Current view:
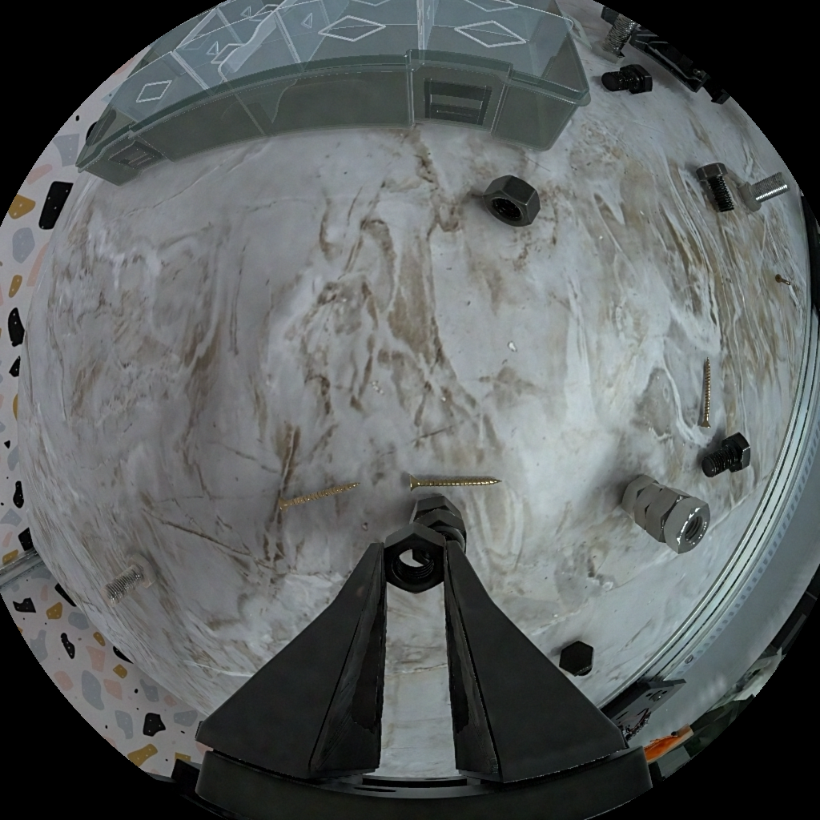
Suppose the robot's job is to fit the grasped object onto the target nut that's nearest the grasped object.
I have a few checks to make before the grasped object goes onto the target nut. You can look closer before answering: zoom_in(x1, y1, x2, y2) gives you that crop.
zoom_in(320, 460, 500, 640)
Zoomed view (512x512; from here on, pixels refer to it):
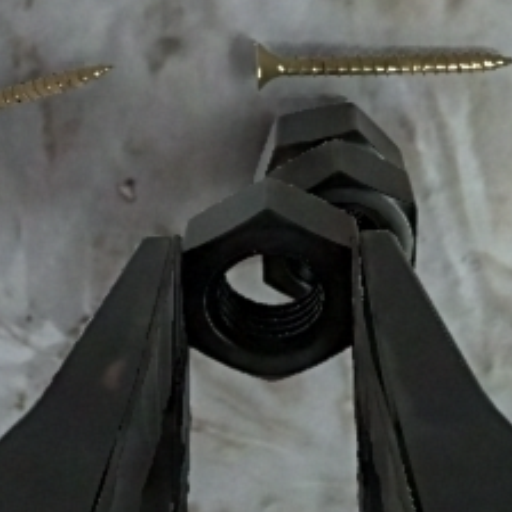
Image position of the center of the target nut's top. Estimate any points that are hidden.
[339, 250]
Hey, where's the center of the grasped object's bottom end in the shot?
[272, 259]
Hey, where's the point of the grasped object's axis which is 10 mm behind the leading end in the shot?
[270, 296]
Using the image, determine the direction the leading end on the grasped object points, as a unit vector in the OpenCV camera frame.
[0.04, -0.01, 1.00]
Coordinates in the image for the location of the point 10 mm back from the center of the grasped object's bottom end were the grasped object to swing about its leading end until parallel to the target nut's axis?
[270, 304]
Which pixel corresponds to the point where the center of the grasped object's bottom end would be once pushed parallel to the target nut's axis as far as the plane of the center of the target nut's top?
[273, 235]
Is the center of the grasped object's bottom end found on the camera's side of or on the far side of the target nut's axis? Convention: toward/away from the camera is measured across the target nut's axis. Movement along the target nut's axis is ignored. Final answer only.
Camera's side
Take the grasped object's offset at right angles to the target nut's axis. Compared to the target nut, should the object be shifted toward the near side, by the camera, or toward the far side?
Toward the far side, 2.7 mm.
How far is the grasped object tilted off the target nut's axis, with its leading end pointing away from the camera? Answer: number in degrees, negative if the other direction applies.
6.7
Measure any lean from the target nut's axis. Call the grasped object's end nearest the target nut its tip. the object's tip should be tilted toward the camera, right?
yes
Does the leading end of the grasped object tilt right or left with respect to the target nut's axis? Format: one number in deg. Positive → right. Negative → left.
-0.2
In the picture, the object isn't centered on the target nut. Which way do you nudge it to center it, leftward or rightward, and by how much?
Rightward, 8.7 mm
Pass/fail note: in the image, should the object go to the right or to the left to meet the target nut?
To the right
